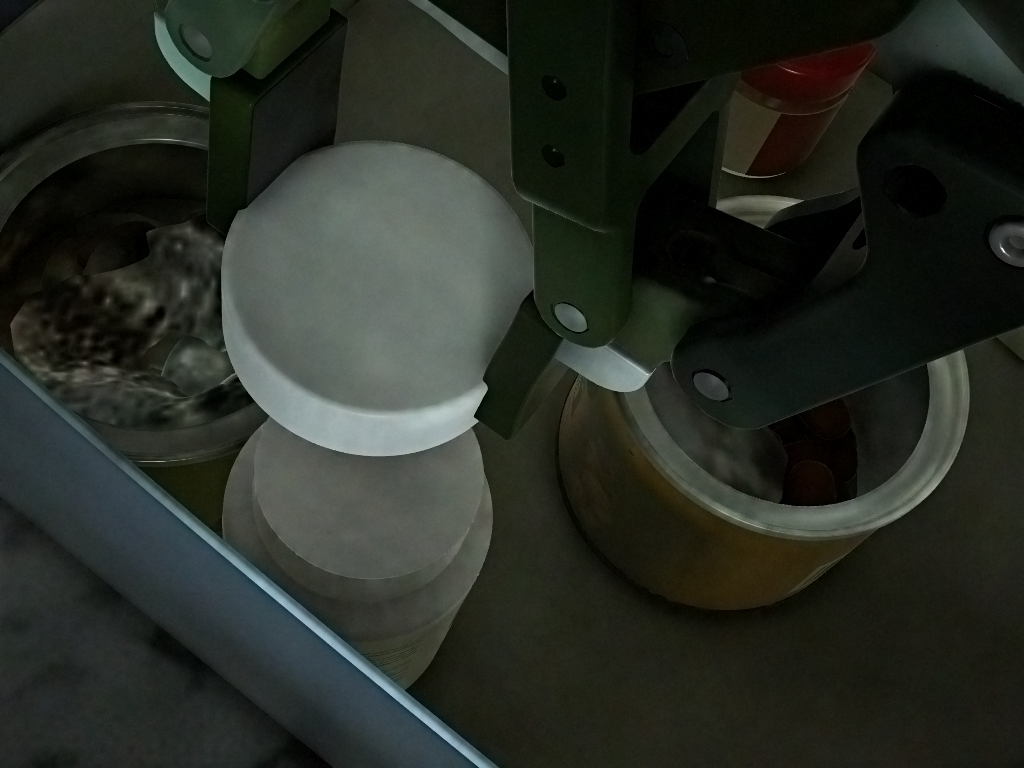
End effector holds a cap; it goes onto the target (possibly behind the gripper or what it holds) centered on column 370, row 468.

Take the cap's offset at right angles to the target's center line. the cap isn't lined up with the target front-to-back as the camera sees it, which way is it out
back, away from the camera

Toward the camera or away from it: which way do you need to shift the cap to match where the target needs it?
Toward

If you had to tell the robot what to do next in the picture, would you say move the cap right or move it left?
I'd say move it right.
